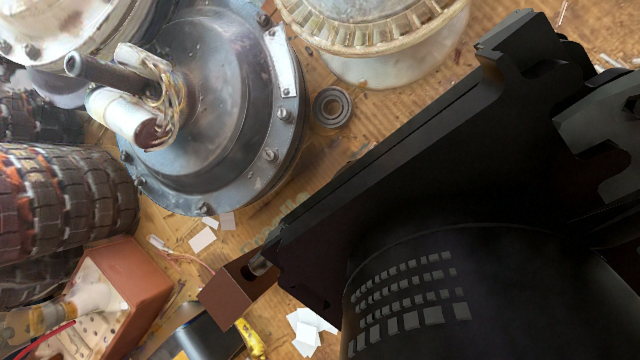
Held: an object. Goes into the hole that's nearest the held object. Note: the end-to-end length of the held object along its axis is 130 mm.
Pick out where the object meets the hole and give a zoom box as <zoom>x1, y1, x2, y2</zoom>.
<zoom>190, 230, 290, 330</zoom>
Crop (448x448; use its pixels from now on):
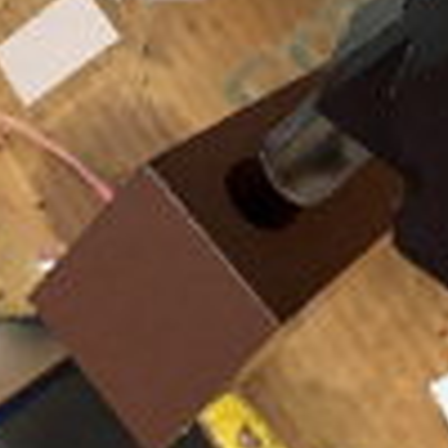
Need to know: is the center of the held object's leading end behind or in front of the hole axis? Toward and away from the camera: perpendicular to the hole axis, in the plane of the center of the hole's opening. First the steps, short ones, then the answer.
Leading end at (288, 175), hole at (263, 193)
Gap along the axis ≈ 11.1 mm
Pushed straight in, it lands at (250, 216)
Its miss has a component of 25.4 px toward the viewer
Scale that way ≈ 3.99 px/mm
Offset = 25.4 / 3.99 = 6.4 mm
Final answer: In front
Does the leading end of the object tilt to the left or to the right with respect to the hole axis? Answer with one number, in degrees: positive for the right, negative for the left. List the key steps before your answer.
Leading end at (288, 175)
10 mm back along its center line: (325, 139)
If it were straight, that would be at (322, 137)
The difference has a component of 3.9 px to the right
At about 6.0 px/mm, that's 3.9 / 6.0 = 0.6 mm
Its rear end leans asin(0.6 / 10) = 3° that way, so its leading end points to the left
Final answer: -3
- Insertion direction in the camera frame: [-0.64, 0.72, 0.26]
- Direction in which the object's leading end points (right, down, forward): [-0.69, 0.67, 0.26]
